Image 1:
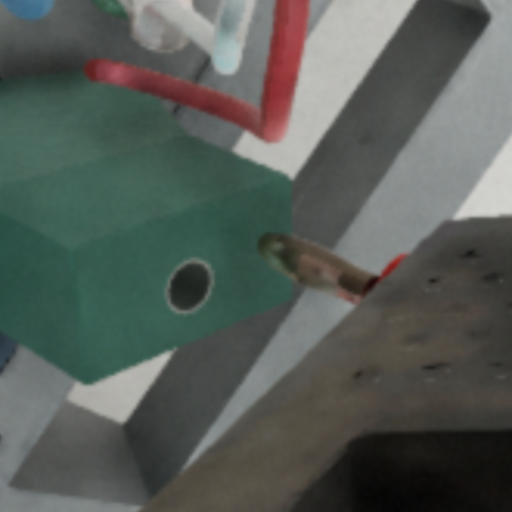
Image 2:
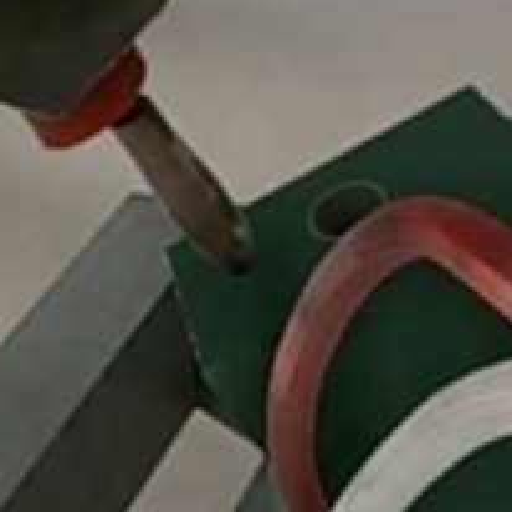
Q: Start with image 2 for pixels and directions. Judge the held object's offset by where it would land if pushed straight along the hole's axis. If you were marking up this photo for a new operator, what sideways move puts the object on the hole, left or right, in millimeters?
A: Right, 7.9 mm

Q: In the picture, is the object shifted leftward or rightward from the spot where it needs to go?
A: It's shifted leftward.

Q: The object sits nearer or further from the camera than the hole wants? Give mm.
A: Nearer, 2.2 mm.

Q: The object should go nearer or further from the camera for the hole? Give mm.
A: Further, 2.2 mm.
